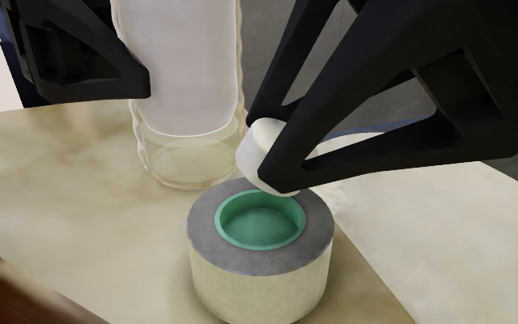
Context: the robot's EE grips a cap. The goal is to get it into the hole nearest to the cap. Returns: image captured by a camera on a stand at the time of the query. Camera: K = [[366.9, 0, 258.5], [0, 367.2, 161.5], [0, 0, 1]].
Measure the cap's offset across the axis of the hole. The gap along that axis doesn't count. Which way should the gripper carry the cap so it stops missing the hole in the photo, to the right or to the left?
It should carry it to the left.

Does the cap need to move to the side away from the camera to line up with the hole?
No

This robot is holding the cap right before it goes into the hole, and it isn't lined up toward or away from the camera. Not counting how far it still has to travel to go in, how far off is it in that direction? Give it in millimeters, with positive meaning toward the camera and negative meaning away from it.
-10.9 mm

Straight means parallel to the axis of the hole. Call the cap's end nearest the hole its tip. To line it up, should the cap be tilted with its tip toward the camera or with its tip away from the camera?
Tilt it 5° with its tip toward the camera.

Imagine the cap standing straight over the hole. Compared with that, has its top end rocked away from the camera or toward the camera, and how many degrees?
Toward the camera, 5 degrees.

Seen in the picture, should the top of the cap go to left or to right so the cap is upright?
left
